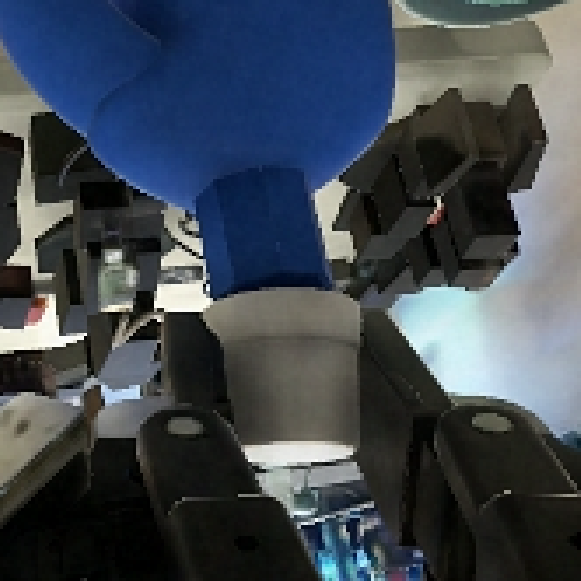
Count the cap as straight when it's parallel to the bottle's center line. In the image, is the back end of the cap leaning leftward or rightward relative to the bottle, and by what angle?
Leftward, 7.3°
